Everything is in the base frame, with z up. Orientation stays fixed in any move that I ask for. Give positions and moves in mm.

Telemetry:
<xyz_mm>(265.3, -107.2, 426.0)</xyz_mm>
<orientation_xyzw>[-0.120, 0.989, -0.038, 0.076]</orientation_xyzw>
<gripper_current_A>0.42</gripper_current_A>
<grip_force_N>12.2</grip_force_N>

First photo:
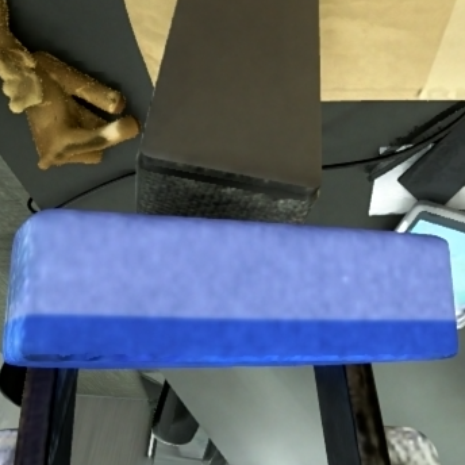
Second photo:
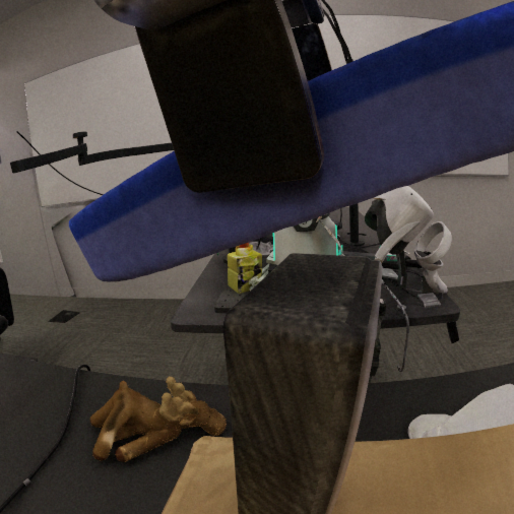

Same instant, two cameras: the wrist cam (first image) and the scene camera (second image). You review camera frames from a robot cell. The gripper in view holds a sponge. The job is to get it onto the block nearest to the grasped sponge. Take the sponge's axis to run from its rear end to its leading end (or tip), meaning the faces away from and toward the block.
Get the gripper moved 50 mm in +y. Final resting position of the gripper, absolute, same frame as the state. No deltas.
(265.3, -57.2, 426.0)
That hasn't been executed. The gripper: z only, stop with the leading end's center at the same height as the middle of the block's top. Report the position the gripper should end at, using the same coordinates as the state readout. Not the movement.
(265.3, -107.2, 401.4)
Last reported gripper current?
0.42 A
